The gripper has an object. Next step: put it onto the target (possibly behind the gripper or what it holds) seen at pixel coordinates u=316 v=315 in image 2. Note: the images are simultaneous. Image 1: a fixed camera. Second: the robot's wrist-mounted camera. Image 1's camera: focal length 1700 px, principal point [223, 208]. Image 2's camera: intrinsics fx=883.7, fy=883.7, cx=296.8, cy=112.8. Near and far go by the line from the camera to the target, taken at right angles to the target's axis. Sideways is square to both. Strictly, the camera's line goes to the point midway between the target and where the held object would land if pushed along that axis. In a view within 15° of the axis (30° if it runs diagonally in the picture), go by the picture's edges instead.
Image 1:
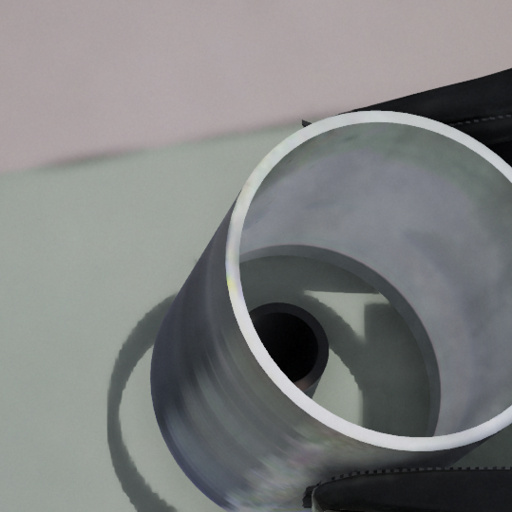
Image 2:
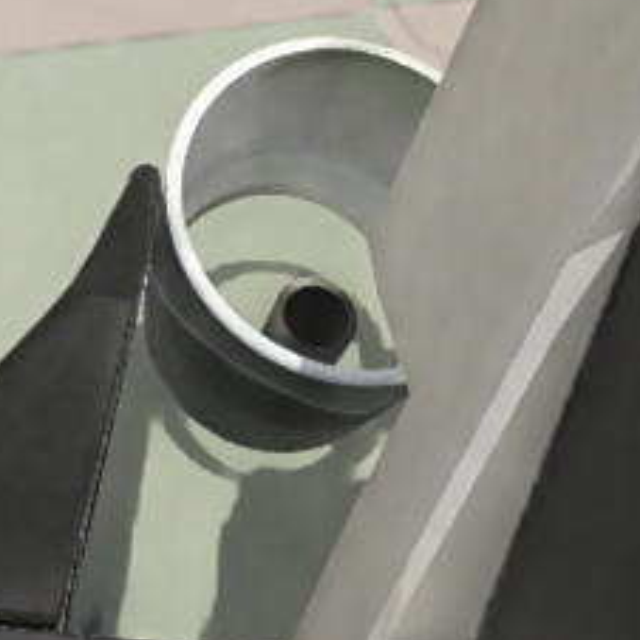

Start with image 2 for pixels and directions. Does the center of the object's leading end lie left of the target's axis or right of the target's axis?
left
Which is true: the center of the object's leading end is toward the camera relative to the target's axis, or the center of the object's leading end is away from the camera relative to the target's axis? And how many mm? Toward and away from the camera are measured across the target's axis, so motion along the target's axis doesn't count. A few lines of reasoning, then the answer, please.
Image 2: leading end at [279, 310], target at [316, 315]
Image 1: leading end at [297, 385], target at [280, 347]
Let g be the gap along the axis, d the offset away from image 2's camera, and s the offset to the right in image 2
s ≈ -7.1 mm
In image 2 it looks -3.0 mm out along the axis: 0.48 g + 0.88 d + 0.03 s = -3.0
In image 1 it looks 5.2 mm across the axis (right is positive): -0.99 d + 0.12 s = 5.2
Solving: g = 5.4 mm, d = -6.1 mm
Answer: 6.1 mm toward
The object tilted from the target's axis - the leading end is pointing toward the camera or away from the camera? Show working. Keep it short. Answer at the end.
If it were straight, the object would be seen about 28° from end-on
It's seen about 20° from end-on
Its back end leans 28 - 20 = 8° toward the camera, so its leading end points away from the camera
Answer: away
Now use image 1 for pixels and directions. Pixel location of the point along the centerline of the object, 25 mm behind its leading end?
[338, 342]
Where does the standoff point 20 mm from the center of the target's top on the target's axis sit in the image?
[293, 309]
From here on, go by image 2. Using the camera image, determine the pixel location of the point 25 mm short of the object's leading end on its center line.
[305, 269]
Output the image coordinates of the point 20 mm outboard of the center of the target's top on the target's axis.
[341, 271]
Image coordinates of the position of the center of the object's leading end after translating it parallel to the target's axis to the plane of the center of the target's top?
[273, 321]
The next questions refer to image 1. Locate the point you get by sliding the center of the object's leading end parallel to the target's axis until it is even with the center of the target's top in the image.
[293, 395]
